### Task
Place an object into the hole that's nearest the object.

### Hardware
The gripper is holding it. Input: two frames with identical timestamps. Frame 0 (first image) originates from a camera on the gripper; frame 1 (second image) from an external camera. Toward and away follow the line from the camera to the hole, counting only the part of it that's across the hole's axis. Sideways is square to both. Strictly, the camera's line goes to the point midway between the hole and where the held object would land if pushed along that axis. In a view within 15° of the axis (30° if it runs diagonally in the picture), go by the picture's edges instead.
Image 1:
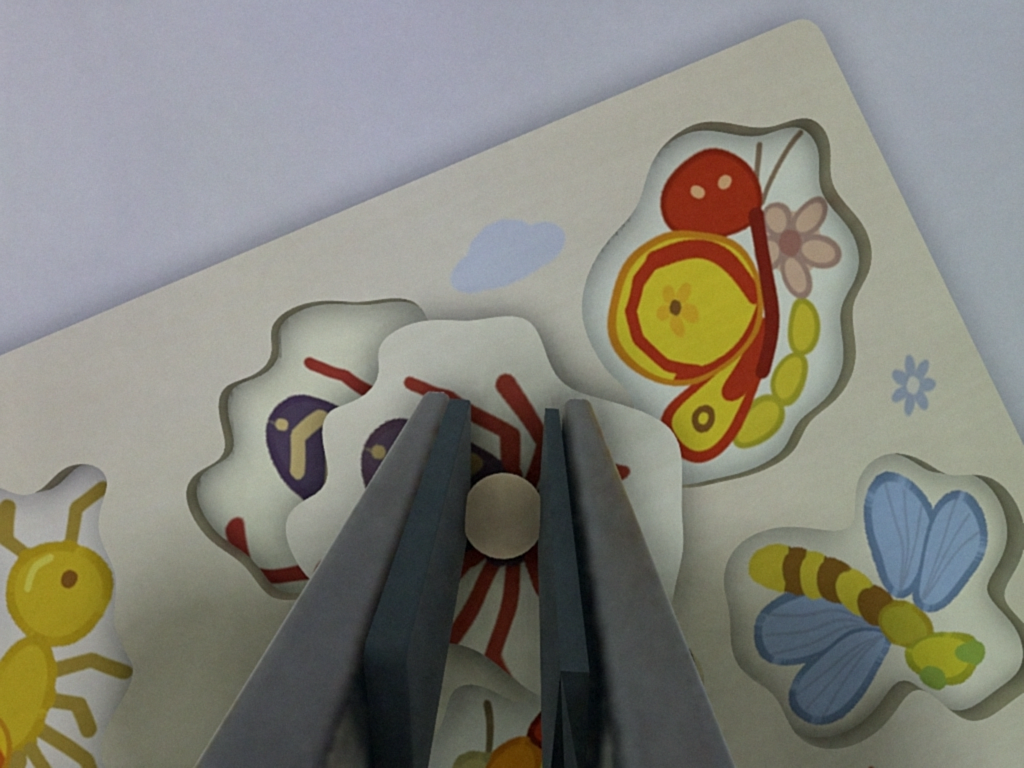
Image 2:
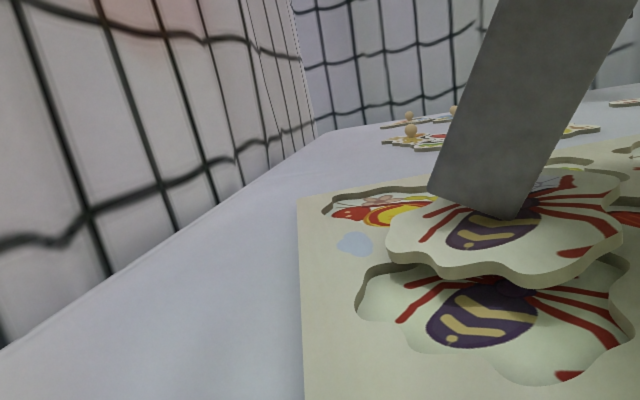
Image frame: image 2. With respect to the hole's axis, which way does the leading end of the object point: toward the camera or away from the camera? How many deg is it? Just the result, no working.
Away, 5 degrees

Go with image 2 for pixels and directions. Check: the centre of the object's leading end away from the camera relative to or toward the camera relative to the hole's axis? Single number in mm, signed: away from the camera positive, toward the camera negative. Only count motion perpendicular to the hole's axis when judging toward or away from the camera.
20

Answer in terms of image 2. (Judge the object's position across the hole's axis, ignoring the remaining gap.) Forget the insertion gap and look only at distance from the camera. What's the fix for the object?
Move it toward the camera.
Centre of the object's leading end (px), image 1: [489, 502]
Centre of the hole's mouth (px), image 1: [379, 470]
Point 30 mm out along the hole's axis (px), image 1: [335, 502]
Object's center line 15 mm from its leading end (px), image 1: [484, 511]
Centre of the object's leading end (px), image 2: [502, 221]
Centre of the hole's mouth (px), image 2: [489, 280]
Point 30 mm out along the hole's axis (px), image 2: [482, 158]
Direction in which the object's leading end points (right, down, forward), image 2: [0.29, 0.92, 0.28]
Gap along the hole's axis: 8 mm
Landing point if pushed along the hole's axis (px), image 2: [503, 246]
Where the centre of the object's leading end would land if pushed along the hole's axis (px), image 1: [488, 494]

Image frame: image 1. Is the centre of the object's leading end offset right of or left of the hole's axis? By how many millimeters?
Right, 20 mm

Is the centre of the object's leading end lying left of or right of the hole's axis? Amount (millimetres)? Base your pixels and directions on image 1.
Right, 20 mm

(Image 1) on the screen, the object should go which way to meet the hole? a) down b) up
b

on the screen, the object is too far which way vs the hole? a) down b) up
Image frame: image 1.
a
